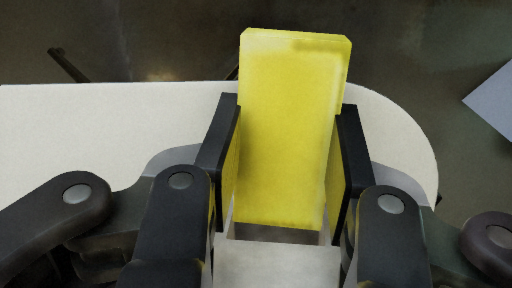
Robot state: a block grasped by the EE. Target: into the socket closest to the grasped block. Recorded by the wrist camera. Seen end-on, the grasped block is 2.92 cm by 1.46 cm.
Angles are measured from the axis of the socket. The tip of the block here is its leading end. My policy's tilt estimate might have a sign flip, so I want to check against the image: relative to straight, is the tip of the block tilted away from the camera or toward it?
The tip is tilted toward the camera.
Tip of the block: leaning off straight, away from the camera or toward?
Toward
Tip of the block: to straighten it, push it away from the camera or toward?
Away
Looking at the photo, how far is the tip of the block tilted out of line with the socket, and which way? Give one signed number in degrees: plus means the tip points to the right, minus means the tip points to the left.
-3°
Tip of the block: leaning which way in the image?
Left
